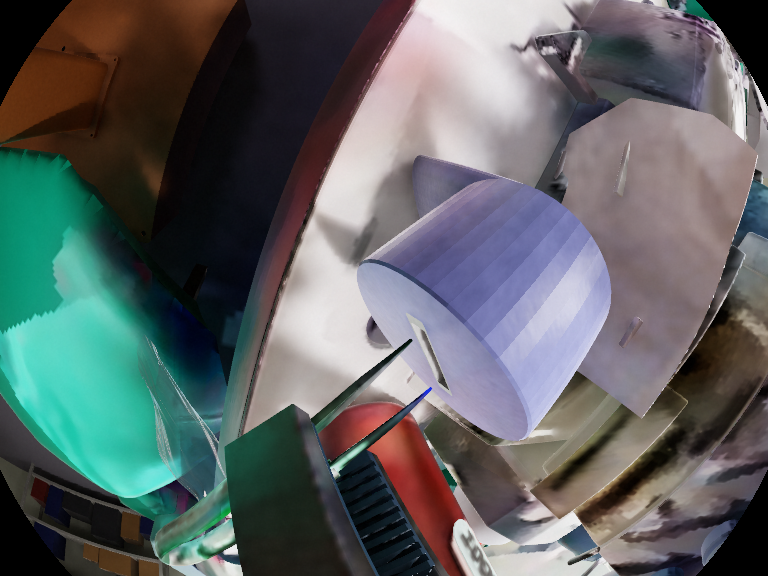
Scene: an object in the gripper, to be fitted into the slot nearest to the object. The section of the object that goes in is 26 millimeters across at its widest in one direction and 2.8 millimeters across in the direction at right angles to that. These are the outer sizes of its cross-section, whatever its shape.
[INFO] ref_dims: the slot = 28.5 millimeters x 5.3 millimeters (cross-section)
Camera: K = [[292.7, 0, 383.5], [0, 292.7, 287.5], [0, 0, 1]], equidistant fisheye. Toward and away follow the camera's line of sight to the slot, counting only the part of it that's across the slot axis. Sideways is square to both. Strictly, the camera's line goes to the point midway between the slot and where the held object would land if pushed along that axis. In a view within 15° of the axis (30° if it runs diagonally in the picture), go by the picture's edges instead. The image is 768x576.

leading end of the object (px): (424, 364)
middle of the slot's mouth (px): (432, 360)
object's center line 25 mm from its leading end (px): (357, 424)
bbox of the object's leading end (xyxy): [410, 337, 435, 385]
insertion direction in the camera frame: [0.75, -0.60, 0.29]
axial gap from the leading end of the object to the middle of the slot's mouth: 1.3 mm
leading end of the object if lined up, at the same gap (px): (429, 363)
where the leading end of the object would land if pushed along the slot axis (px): (427, 361)
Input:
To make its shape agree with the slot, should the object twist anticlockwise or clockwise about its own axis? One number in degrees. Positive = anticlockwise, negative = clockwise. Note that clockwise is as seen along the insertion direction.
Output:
+2
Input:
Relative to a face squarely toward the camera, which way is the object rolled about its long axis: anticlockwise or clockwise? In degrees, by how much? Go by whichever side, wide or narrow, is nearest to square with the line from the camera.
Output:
34° anticlockwise
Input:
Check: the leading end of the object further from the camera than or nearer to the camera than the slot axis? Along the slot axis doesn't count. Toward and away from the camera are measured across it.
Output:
further
